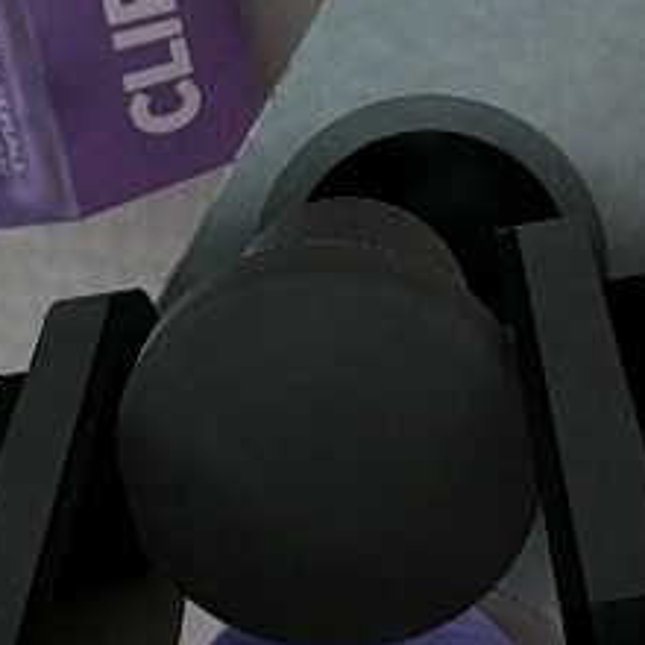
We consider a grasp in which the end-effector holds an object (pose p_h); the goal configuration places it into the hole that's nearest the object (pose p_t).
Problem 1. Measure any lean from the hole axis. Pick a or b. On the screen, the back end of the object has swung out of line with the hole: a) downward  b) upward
a

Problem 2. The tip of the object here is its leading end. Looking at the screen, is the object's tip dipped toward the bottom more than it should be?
No

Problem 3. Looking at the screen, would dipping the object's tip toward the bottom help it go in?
Yes

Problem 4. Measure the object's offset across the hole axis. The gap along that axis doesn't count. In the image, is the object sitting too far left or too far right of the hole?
Left

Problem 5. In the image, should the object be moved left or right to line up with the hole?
Right

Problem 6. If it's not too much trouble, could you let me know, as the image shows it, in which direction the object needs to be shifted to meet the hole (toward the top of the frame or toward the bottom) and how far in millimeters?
Toward the top of the frame, 3 mm

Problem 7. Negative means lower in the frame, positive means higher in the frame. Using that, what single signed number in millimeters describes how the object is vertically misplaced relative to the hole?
-3 mm

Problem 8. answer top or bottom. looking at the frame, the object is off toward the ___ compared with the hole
bottom
